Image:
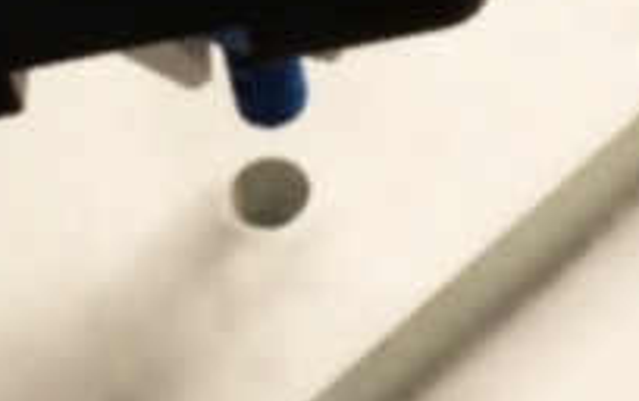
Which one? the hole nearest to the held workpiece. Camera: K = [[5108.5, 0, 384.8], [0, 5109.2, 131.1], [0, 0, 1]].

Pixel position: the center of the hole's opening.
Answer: (269,192)

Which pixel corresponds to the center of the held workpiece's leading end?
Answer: (272,98)

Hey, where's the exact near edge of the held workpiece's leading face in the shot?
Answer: (280,129)

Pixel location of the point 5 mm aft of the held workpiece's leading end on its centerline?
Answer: (266,75)

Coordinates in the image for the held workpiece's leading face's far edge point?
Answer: (263,67)

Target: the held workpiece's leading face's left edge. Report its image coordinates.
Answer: (236,107)

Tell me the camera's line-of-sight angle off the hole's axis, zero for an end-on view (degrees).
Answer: 31 degrees

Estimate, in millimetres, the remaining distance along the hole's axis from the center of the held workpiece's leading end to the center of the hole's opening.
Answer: 10.8 mm

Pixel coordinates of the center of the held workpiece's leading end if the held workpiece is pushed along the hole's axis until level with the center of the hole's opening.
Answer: (285,148)

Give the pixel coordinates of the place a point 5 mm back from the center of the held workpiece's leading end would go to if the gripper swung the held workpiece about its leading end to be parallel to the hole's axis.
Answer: (265,74)

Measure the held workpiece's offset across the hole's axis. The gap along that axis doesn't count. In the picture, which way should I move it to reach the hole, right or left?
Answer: left

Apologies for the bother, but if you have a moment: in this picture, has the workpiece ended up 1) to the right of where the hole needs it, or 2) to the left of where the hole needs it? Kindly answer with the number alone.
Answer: 1

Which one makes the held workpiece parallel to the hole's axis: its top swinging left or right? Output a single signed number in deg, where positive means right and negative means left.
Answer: -1

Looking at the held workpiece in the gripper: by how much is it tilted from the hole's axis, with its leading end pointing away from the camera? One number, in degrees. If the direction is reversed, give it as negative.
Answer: 2

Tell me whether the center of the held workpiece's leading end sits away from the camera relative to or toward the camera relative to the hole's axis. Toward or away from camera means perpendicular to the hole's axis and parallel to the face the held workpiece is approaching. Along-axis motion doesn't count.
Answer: away
